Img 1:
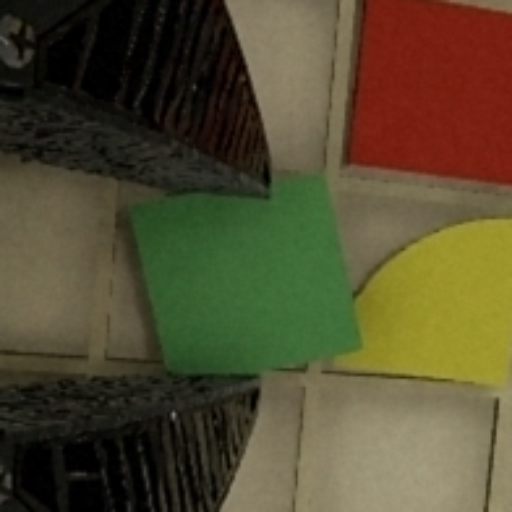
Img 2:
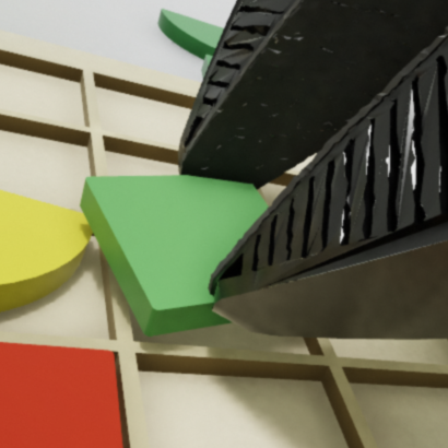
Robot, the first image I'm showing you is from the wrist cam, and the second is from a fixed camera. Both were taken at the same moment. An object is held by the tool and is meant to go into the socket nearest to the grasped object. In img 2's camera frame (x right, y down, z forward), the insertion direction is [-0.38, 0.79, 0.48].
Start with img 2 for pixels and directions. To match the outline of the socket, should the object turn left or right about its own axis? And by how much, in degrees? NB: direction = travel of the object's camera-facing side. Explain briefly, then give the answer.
Across its leading end, its midline runs from (109, 265) to (273, 249)
Matched to the socket, that would run from (104, 246) to (281, 266)
So it's rolled about 17° right
So: Left, 17°
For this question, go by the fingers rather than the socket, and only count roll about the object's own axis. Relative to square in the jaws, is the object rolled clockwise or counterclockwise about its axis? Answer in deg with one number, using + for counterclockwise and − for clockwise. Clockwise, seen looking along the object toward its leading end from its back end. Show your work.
Across its leading end, its midline runs from (109, 265) to (273, 249)
Square in the fingers, that would run from (104, 248) to (280, 264)
So it's rolled about 15° counterclockwise
So: 15
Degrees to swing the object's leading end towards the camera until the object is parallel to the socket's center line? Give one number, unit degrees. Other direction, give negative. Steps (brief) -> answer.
If it were straight, the object would be seen about 58° from end-on
It's seen about 51° from end-on
Its back end leans 58 - 51 = 7° closer to the camera, so its leading end points farther from the camera
So: 7
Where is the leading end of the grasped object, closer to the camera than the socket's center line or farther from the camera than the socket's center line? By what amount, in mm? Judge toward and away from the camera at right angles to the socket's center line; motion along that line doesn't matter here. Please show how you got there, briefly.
Leading end at (197, 257), socket at (216, 287)
Gap along the axis ≈ 4.8 mm
Pushed straight in, it lands at (189, 282)
Its miss has a component of 4.8 px closer to the camera
Scale that way ≈ 3.72 px/mm
Offset = 4.8 / 3.72 = 1.3 mm
So: Closer, 1.3 mm
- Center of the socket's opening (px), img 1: (216, 272)
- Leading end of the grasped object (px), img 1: (247, 280)
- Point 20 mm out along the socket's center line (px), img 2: (257, 174)
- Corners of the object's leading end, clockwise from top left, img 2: (78, 203), (236, 197), (313, 309), (145, 337)
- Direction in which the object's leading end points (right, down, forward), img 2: [-0.39, 0.72, 0.58]
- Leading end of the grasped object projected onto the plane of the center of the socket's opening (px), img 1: (247, 276)
